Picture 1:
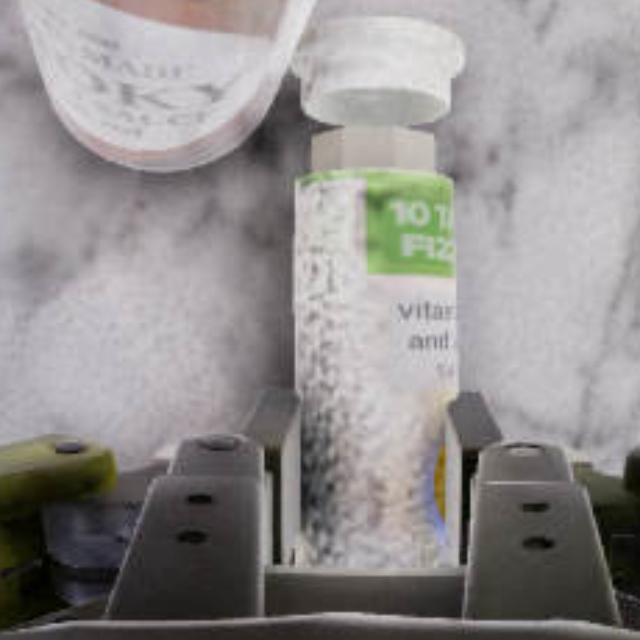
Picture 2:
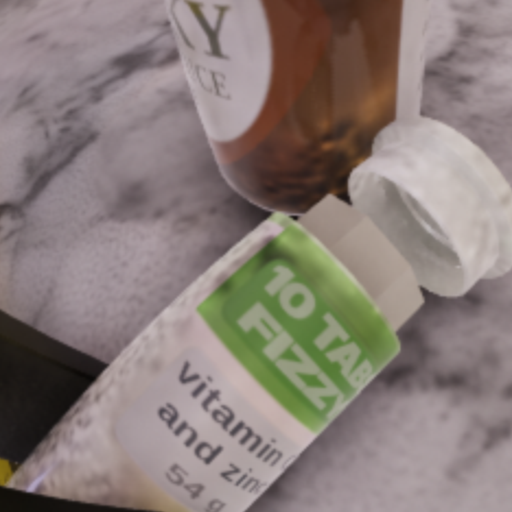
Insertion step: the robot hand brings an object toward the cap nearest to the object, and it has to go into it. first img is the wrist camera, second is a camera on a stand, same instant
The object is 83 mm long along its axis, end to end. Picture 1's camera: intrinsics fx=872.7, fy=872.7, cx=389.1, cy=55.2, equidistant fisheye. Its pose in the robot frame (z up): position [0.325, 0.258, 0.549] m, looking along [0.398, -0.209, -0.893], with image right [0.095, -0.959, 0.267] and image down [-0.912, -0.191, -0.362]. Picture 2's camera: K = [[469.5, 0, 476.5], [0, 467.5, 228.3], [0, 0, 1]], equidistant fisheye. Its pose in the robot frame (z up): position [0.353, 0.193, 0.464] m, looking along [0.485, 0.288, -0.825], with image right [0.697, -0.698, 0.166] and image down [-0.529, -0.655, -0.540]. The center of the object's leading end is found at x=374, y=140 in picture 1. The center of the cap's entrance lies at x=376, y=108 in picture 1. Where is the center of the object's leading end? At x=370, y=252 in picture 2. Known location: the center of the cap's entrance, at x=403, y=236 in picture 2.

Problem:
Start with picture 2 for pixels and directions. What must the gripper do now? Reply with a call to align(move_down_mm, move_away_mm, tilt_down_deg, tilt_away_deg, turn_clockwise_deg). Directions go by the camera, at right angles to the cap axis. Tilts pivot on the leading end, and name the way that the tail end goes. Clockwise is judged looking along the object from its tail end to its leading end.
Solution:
align(1.8, 1.9, 0, -1, 0)
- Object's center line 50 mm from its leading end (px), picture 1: x=375, y=413
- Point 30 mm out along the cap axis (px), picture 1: x=376, y=265
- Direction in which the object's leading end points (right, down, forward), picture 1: [-0.01, -0.94, 0.33]
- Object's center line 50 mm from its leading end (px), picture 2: x=146, y=467
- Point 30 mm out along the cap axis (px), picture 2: x=272, y=358
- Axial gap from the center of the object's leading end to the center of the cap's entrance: 7.0 mm
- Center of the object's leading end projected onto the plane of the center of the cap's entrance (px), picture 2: x=400, y=226
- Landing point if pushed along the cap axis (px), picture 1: x=374, y=104
